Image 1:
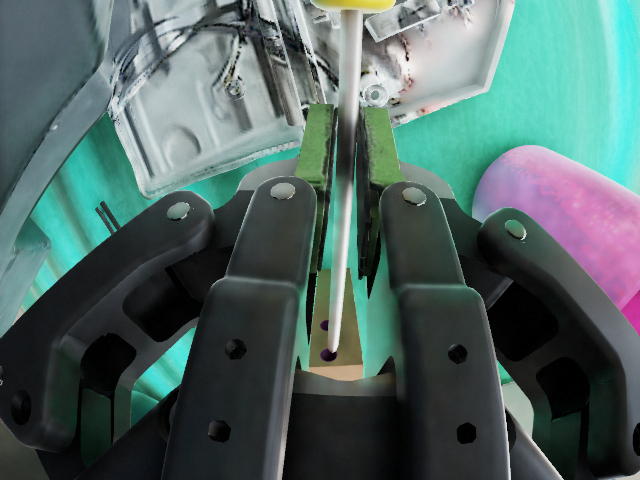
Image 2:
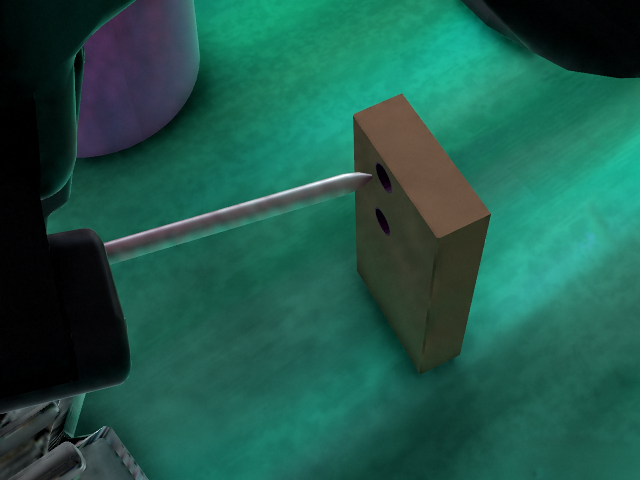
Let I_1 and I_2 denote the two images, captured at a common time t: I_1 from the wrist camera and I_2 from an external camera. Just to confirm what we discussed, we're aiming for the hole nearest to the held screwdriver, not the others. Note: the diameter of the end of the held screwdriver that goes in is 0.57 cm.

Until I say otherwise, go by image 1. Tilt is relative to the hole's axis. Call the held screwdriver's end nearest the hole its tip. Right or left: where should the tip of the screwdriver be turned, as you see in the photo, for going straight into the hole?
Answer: right

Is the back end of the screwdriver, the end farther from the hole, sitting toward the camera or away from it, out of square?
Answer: Toward the camera

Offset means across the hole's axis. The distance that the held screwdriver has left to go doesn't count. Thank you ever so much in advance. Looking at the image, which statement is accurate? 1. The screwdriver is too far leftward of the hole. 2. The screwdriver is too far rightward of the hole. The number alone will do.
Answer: 2

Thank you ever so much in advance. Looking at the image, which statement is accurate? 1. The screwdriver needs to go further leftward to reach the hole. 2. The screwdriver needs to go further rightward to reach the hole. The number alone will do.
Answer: 1
